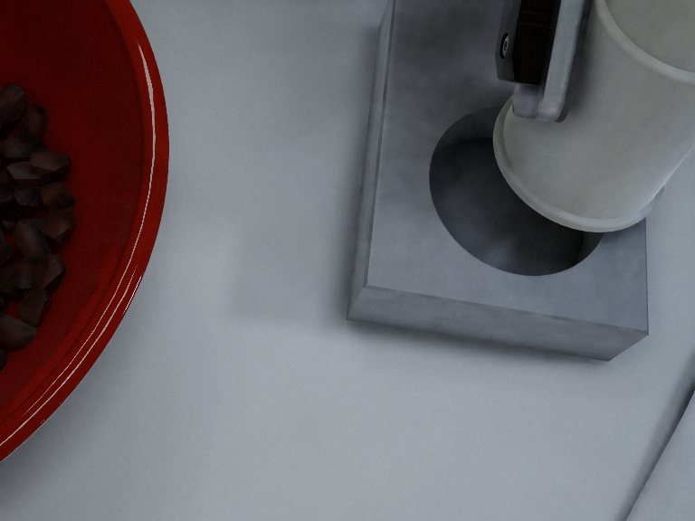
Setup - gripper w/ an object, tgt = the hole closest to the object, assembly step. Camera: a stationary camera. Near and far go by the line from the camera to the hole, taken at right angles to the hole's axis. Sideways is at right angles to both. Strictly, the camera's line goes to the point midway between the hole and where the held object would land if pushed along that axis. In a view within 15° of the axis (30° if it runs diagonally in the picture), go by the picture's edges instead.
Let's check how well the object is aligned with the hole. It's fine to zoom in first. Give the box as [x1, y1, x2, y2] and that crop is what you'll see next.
[265, 0, 695, 430]
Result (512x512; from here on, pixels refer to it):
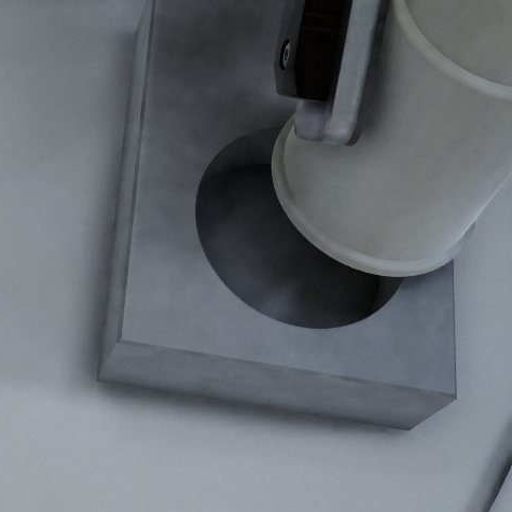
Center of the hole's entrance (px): (304, 223)
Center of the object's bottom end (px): (372, 186)
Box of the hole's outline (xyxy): [195, 126, 410, 328]
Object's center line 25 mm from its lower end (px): (423, 111)
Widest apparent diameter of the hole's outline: 226 px
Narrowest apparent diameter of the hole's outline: 189 px
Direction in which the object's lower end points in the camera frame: [-0.19, 0.49, 0.85]
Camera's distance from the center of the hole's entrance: 24.6 cm
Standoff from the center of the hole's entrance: 5.9 mm
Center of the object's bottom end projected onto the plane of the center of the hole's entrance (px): (362, 199)
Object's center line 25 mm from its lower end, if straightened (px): (423, 124)
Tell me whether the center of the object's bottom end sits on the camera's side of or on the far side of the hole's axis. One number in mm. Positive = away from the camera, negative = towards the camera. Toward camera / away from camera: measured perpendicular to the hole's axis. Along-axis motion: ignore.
+14.1
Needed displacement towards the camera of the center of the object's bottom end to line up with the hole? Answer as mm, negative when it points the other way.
+14.1
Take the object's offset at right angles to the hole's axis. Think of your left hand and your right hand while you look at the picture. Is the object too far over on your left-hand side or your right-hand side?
It's too far over on the right-hand side.
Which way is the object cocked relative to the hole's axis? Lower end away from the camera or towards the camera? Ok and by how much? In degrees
6° towards
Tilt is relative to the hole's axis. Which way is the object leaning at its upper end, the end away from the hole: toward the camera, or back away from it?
Back away from it
